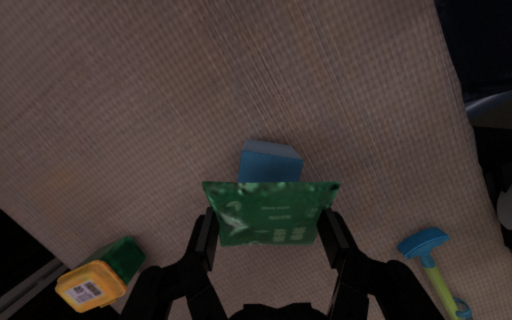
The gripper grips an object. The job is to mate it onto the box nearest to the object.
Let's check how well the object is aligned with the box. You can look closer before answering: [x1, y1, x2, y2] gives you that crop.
[140, 80, 370, 310]
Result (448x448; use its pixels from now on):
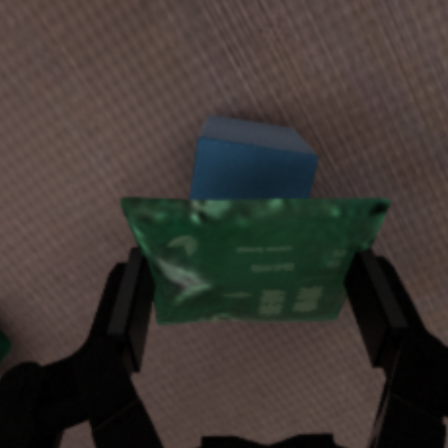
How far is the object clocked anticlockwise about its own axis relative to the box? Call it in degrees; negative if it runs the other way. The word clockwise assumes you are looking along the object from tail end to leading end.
8
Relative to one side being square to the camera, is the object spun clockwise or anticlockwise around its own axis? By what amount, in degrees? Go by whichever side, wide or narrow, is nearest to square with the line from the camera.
clockwise, 6°
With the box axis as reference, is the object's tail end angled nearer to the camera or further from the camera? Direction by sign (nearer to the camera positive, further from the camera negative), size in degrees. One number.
-28
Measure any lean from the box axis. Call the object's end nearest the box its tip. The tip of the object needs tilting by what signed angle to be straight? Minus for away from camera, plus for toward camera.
-28°
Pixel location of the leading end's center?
[251, 267]
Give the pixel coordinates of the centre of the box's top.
[246, 212]
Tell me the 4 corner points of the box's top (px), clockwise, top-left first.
[197, 136], [319, 155], [290, 279], [180, 263]
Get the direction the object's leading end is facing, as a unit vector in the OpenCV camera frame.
[-0.02, -0.69, 0.72]
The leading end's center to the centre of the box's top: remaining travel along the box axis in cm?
Hard to tell at this size: probably 5 to 7.2 cm. A closer look would settle it.
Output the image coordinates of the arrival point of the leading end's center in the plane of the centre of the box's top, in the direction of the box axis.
[245, 206]
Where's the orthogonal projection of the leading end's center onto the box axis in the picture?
[253, 276]
